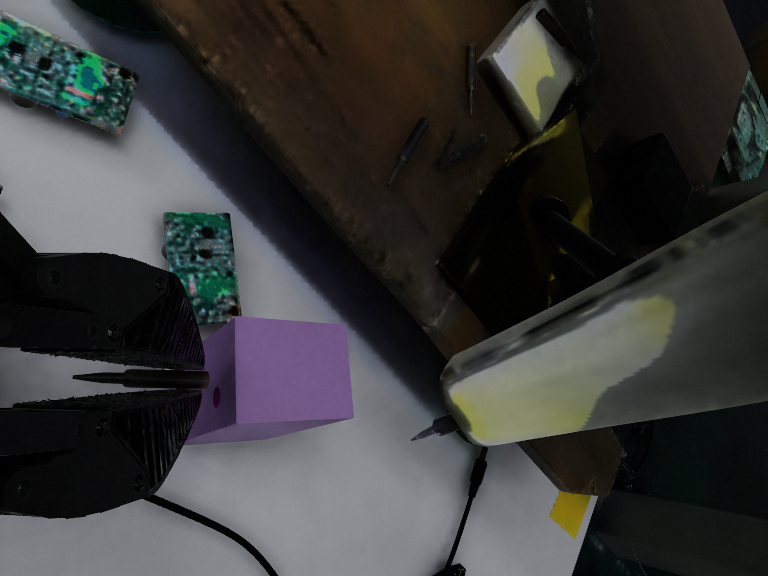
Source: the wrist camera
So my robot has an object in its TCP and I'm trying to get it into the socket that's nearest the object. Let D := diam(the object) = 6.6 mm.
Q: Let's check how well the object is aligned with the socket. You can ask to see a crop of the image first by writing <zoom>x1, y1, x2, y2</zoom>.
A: <zoom>110, 300, 270, 460</zoom>
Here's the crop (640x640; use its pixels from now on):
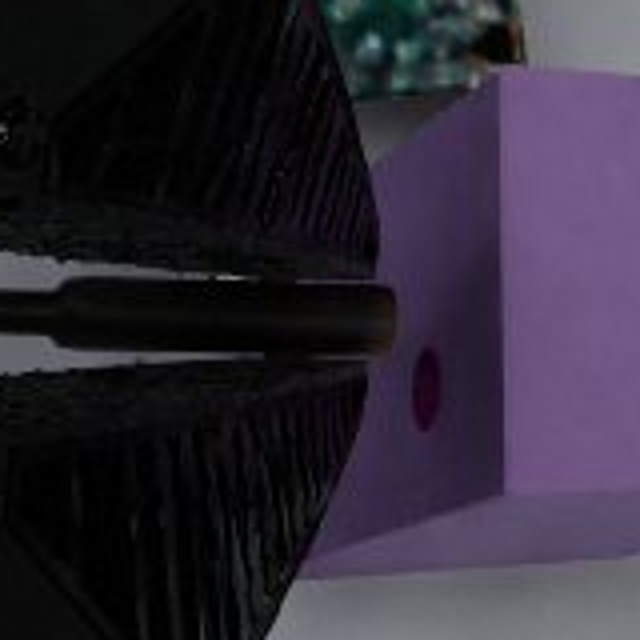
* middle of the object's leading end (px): [386, 320]
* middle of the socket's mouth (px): [426, 388]
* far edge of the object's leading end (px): [375, 320]
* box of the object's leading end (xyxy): [375, 284, 398, 355]
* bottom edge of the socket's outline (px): [424, 427]
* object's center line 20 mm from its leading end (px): [165, 315]
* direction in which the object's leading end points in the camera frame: [0.80, 0.13, 0.58]
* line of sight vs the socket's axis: 71 degrees
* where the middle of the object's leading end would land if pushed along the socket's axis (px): [443, 320]
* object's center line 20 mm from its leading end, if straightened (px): [165, 319]

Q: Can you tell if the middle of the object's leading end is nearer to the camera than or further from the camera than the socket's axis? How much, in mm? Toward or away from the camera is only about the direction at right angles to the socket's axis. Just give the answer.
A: 3.9 mm nearer

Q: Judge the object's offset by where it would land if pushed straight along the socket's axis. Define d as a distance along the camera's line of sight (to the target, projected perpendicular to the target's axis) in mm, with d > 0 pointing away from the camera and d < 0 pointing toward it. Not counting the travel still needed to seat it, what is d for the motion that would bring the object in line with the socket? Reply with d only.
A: 3.9

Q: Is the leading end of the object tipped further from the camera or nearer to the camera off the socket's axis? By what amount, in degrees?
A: 0 degrees

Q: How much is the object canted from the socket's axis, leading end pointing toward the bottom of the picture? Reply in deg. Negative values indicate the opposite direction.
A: 1
